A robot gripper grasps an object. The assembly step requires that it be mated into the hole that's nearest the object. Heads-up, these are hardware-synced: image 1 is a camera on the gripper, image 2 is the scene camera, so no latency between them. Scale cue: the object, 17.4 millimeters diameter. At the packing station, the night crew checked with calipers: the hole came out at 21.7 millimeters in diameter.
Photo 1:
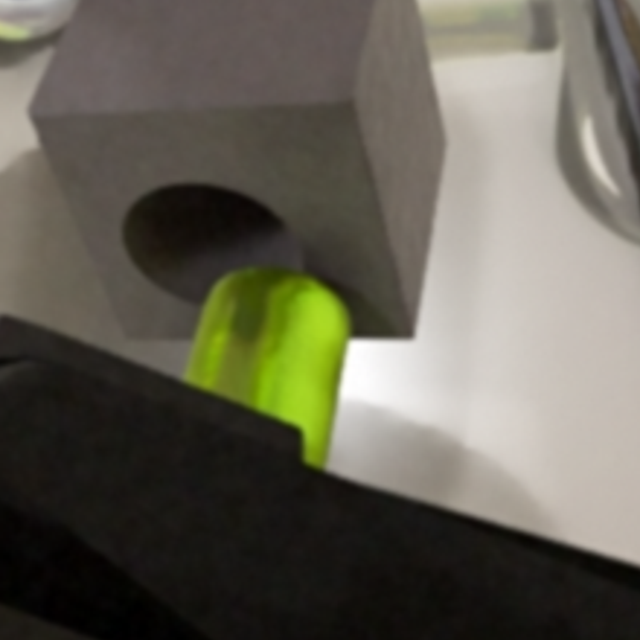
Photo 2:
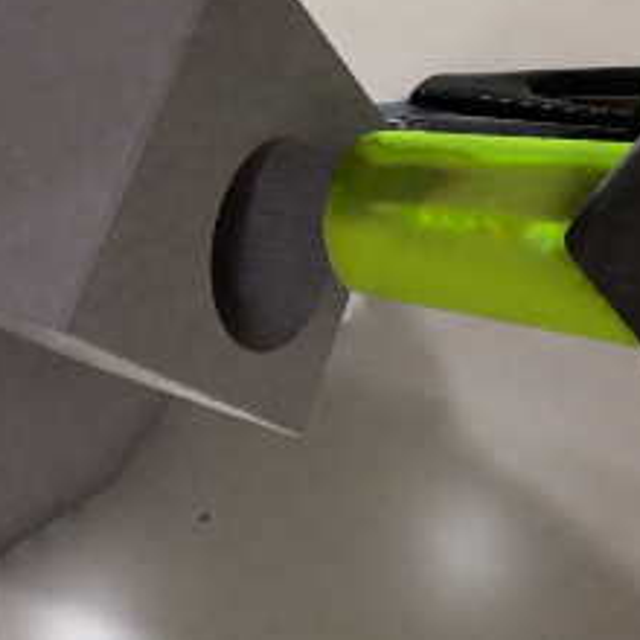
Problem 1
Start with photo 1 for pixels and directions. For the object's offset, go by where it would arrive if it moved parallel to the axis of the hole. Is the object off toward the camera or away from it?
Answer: away
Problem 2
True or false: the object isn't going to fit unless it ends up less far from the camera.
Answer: True
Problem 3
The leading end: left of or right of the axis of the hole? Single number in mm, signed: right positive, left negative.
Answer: 9.8
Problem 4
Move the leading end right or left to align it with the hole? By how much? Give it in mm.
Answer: 9.8 mm left
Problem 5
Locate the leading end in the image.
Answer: [280, 310]
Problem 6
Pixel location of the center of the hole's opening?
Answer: [211, 248]
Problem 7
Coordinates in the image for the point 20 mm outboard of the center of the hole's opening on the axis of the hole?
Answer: [169, 384]
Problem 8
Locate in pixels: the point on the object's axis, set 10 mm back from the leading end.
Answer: [264, 377]
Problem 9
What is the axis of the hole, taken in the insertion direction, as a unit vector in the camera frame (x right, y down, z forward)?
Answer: [0.20, -0.65, 0.73]
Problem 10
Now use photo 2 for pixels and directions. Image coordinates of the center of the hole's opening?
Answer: [281, 244]
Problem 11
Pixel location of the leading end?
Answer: [361, 211]
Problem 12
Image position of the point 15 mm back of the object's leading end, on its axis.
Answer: [499, 228]
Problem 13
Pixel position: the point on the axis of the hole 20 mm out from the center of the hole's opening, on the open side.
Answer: [476, 279]
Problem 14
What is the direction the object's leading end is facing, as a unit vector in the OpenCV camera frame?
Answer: [-0.80, -0.10, 0.59]
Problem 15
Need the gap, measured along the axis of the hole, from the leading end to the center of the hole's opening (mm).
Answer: 3.2
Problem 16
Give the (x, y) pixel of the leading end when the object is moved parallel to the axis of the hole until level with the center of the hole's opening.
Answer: [335, 207]
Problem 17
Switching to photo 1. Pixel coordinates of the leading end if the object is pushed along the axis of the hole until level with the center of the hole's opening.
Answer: [285, 290]
